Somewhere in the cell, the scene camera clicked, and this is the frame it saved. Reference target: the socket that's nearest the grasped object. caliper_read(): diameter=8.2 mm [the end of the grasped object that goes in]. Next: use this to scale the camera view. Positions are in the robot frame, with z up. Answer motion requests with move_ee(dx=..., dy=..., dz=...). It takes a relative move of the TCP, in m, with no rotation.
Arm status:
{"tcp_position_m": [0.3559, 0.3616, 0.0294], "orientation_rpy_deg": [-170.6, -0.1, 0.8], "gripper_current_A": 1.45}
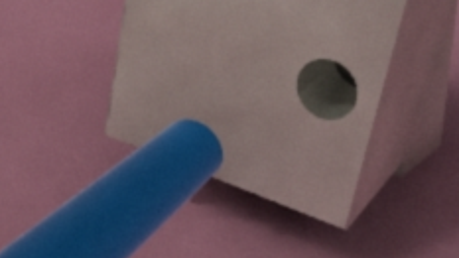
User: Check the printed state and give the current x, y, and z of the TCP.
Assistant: [0.3559, 0.3616, 0.0294]

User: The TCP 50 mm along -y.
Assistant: move_ee(dx=0.0000, dy=-0.0500, dz=0.0000)
